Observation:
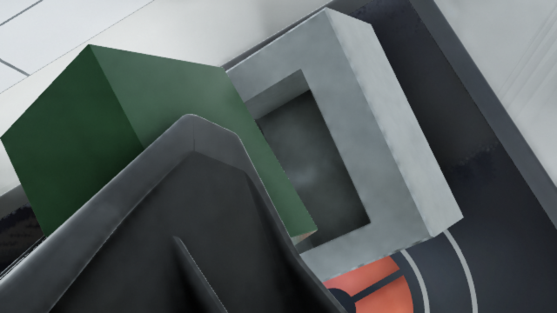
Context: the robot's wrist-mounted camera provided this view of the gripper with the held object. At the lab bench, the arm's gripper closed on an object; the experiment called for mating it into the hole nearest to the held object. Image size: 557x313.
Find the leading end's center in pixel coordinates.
[224, 180]
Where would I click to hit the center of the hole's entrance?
[288, 168]
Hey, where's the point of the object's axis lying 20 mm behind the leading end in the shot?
[160, 186]
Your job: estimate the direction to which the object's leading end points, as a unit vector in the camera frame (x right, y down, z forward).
[0.49, -0.02, 0.87]
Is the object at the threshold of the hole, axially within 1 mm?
No
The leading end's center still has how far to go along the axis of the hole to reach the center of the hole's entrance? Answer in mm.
28.2 mm
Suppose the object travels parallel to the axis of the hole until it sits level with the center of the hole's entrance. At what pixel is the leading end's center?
[287, 169]
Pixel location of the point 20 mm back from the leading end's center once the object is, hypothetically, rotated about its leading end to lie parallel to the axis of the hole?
[162, 190]
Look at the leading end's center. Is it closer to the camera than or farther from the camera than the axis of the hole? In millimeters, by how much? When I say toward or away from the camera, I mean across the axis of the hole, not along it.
0.5 mm farther
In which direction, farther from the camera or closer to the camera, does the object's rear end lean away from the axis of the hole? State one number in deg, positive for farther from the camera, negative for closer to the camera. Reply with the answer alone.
1
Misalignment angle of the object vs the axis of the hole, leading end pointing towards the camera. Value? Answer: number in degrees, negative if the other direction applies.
1
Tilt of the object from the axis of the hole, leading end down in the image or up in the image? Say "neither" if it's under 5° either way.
neither
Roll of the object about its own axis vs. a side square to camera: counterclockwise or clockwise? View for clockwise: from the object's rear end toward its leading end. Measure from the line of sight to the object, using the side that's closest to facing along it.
Counterclockwise
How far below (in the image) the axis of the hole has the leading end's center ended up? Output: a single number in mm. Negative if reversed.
0.4
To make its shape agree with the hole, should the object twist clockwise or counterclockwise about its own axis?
Clockwise
